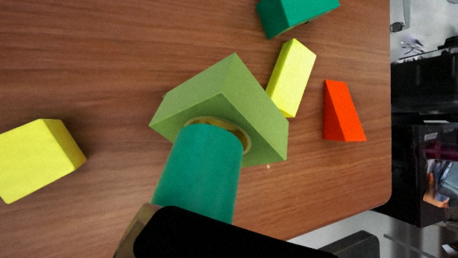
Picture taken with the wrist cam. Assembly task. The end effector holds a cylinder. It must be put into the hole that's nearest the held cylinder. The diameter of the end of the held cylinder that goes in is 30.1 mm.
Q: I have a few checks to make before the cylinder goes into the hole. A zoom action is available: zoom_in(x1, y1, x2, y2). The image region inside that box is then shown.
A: zoom_in(130, 40, 300, 210)
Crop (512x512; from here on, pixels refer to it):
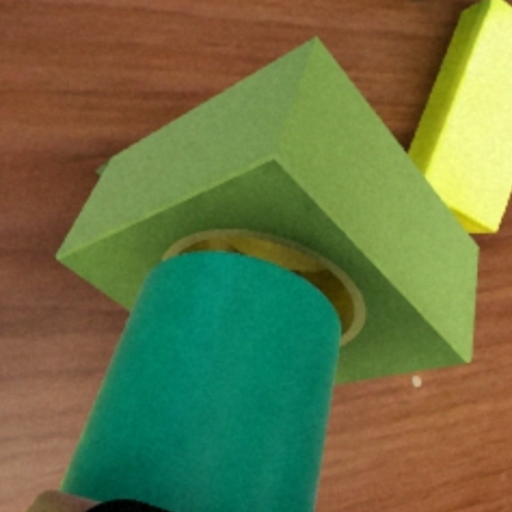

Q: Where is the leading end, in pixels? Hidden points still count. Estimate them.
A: [241, 313]

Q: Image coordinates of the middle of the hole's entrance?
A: [261, 299]

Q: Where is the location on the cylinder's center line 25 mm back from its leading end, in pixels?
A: [193, 480]

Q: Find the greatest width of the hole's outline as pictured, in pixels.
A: 190 px

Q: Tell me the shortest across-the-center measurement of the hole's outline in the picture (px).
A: 102 px

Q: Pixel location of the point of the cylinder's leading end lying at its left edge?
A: [142, 285]

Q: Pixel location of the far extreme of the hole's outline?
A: [246, 341]

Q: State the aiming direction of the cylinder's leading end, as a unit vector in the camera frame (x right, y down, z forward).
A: [0.18, -0.78, 0.60]

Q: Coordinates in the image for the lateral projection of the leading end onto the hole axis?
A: [248, 339]

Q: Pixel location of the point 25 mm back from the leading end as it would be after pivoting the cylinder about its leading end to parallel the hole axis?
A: [187, 479]

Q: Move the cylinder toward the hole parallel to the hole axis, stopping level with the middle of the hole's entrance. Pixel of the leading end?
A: [255, 271]

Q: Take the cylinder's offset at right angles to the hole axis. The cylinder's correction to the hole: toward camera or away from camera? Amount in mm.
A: Away from camera, 7.0 mm.

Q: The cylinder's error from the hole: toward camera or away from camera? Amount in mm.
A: Toward camera, 7.0 mm.

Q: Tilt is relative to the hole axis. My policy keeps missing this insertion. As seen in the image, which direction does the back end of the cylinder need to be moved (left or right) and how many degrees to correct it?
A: Left, 2 degrees

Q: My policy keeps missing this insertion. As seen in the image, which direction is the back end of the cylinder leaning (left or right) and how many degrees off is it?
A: Right, 2 degrees
